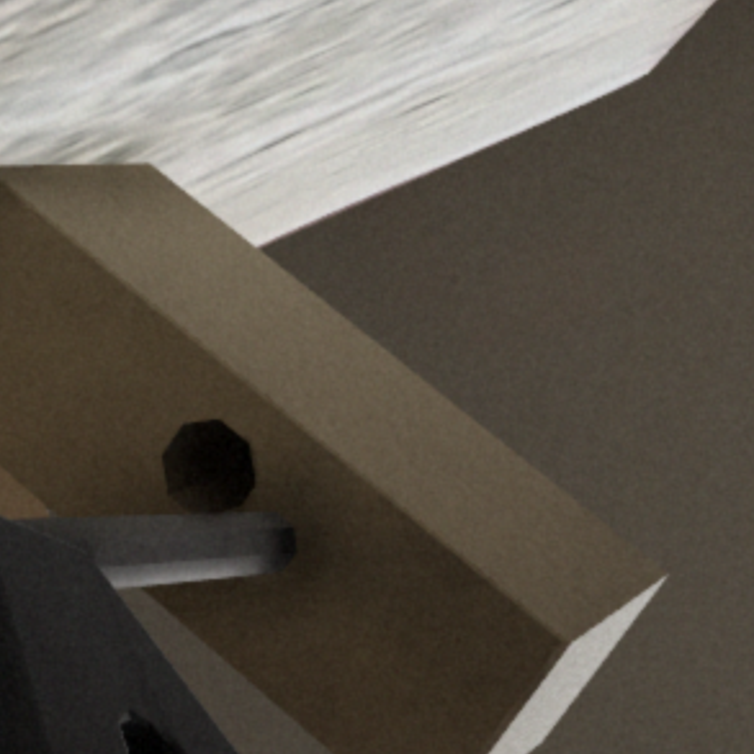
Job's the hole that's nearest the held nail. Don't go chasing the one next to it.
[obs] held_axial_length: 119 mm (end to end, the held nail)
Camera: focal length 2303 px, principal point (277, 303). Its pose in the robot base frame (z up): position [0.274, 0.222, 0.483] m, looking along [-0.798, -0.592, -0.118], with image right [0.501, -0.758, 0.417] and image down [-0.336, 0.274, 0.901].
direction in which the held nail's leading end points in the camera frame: [0.35, 0.07, 0.93]

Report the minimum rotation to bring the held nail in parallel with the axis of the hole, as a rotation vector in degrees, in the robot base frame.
[5, -3, 6]
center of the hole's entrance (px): (208, 469)

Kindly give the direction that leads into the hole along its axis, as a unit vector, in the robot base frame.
[-0.51, -0.86, 0.00]

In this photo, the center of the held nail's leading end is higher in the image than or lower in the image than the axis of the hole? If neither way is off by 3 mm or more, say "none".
lower

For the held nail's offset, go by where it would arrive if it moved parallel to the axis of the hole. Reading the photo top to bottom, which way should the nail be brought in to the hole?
Toward the top
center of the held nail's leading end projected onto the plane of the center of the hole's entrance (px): (279, 538)

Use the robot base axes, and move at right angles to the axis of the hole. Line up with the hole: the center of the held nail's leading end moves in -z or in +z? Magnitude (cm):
-z, 0.8 cm
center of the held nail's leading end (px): (269, 542)

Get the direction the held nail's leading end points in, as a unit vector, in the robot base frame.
[-0.59, -0.80, 0.10]
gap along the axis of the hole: 0.2 cm

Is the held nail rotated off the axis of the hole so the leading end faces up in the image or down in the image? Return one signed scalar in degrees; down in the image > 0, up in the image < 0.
7

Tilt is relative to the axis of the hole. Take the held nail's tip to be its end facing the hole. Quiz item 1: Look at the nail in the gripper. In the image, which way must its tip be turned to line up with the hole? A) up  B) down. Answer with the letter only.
A
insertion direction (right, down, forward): [0.40, -0.06, 0.92]
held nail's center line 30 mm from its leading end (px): (118, 552)

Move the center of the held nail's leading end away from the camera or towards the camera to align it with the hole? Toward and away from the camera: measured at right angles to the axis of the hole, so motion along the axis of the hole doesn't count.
away

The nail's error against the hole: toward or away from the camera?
Toward

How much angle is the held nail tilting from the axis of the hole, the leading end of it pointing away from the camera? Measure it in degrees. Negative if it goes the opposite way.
5

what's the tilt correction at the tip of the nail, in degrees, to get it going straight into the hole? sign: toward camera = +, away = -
+5°
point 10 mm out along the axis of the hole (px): (156, 486)
